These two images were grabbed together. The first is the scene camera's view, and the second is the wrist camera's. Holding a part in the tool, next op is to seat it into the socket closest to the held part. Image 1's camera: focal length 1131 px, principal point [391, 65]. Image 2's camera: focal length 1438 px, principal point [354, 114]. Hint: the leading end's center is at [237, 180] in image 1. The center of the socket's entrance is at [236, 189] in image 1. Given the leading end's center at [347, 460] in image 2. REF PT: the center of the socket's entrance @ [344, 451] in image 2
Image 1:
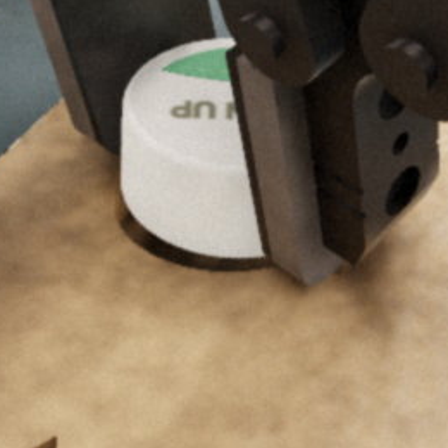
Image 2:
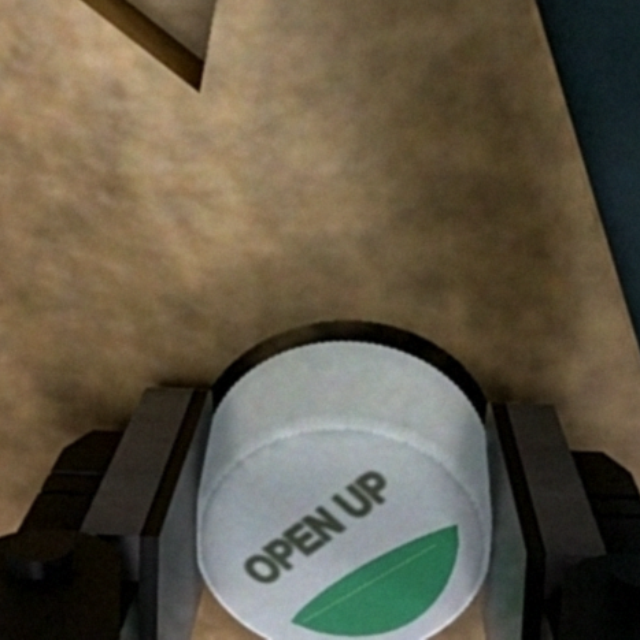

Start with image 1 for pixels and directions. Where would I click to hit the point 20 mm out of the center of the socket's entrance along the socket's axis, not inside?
[234, 63]

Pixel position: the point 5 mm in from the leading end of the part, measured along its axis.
[239, 151]

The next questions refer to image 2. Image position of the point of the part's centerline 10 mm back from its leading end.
[343, 521]

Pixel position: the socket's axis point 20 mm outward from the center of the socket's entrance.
[348, 575]

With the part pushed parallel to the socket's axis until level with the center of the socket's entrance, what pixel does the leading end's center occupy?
[347, 455]

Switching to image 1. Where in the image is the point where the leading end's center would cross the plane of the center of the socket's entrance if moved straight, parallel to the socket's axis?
[237, 186]

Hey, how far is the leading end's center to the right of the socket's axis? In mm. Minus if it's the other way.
0

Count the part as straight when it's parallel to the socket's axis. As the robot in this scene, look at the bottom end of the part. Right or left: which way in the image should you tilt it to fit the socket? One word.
right

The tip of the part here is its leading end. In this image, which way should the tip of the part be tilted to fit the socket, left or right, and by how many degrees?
Right, 3 degrees

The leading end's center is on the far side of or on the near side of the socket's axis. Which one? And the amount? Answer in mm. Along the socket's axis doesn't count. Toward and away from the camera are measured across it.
1 mm to the far side

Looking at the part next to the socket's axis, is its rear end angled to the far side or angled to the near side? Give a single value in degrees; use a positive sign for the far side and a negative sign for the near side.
-2

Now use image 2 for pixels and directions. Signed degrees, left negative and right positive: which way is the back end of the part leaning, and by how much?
-4°

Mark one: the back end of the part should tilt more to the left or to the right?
right
